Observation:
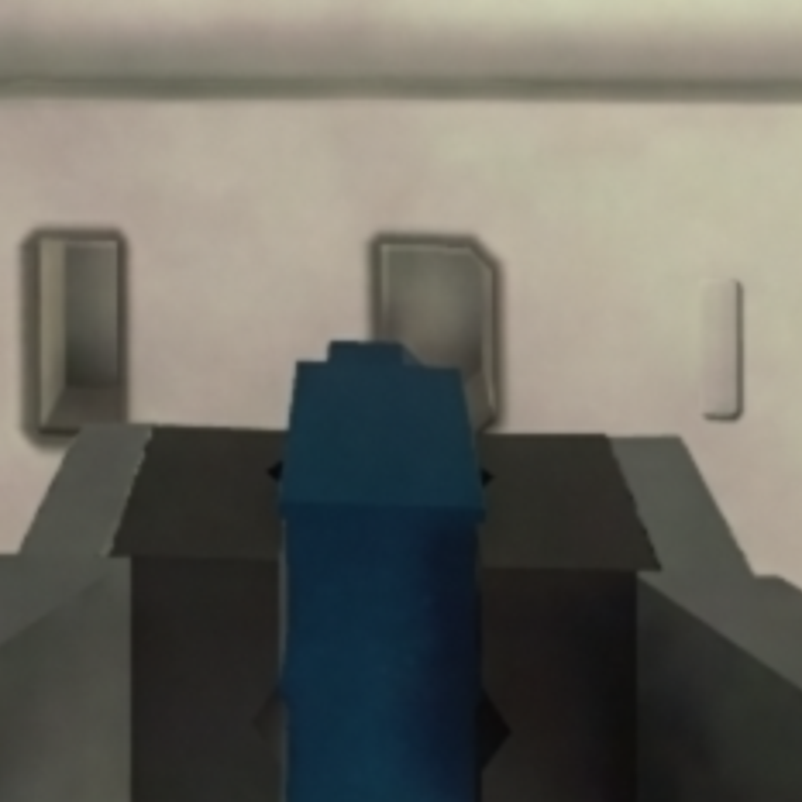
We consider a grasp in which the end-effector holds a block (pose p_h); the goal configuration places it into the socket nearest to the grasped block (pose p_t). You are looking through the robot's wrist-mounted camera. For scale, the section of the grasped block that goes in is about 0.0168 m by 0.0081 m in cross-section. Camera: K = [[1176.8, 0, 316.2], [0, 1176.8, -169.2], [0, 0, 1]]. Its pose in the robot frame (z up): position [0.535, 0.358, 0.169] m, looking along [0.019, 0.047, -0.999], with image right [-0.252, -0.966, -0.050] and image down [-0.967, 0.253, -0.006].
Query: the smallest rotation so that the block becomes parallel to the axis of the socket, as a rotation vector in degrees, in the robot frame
[0, 2, 0]

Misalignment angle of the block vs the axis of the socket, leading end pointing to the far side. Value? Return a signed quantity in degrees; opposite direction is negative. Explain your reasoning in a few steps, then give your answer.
If it were straight, the block would be seen about 27° from end-on
It's seen about 29° from end-on
Its rear end leans 29 - 27 = 2° to the far side, so its leading end points to the near side
=> -2

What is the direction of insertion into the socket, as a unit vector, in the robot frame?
[0.00, 0.00, -1.00]

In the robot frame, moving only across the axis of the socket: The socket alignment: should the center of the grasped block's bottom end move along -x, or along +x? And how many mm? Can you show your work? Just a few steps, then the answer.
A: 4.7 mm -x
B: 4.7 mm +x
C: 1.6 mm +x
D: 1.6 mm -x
Move right ≈ 6.0 mm, along [-0.19, -0.98, 0.00]
Move to the far side ≈ 3.6 mm, along [-0.98, 0.19, 0.00]
x: 6.0 × -0.19 + 3.6 × -0.98 = -4.7 mm
=> A

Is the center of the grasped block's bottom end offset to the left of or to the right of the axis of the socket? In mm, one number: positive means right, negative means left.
-6.0

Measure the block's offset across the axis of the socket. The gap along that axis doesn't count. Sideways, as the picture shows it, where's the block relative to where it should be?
Too far left

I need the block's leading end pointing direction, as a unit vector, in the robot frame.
[0.03, 0.00, -1.00]

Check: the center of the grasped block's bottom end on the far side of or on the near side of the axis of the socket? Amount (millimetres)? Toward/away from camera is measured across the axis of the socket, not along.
3.6 mm to the near side

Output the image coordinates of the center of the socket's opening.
(438, 344)

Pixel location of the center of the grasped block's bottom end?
(377, 444)

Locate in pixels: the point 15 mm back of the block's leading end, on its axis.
(379, 566)

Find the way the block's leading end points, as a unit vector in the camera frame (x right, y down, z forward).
[0.04, -0.02, 1.00]

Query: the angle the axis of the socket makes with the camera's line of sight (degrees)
23

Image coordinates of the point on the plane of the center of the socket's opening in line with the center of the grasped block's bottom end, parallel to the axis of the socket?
(376, 311)
